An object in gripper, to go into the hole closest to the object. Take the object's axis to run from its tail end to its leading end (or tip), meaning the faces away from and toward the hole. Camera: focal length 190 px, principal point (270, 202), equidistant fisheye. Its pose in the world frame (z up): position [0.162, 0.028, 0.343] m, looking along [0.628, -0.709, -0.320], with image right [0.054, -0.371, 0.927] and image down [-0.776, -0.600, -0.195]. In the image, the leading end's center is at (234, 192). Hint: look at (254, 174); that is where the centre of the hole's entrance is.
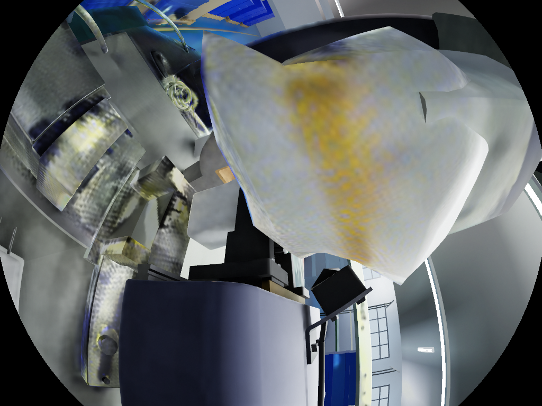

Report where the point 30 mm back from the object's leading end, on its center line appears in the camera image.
(233, 222)

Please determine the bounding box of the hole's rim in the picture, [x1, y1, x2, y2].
[217, 151, 291, 192]

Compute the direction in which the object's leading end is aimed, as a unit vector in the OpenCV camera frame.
[-0.10, -0.79, 0.60]

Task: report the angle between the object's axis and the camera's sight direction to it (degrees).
49.1°

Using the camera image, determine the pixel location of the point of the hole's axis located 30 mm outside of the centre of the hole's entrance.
(250, 197)

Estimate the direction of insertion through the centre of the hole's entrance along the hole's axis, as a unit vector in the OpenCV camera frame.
[0.05, -0.78, 0.63]

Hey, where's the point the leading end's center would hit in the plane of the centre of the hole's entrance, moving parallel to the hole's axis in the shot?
(240, 168)

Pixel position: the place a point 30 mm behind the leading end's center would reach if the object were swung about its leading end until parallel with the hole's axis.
(227, 222)

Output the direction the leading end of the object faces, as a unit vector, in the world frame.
[0.99, 0.09, -0.13]

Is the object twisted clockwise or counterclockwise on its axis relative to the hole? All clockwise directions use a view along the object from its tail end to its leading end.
Clockwise

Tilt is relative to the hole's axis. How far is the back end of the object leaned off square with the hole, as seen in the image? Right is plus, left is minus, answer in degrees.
9.1°

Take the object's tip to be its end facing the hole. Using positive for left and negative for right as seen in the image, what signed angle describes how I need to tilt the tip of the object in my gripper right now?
-9.1°

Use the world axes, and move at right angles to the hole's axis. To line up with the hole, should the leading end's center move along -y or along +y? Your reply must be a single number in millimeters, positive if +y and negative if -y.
-11.5

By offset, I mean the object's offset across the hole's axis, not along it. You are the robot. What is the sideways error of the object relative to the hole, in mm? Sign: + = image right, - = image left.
-14.2 mm

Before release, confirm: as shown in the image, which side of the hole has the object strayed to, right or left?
Left

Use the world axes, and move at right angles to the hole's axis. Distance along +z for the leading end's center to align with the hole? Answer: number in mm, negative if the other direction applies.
+9.2

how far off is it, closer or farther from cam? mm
closer, 4.0 mm

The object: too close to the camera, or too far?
Too close
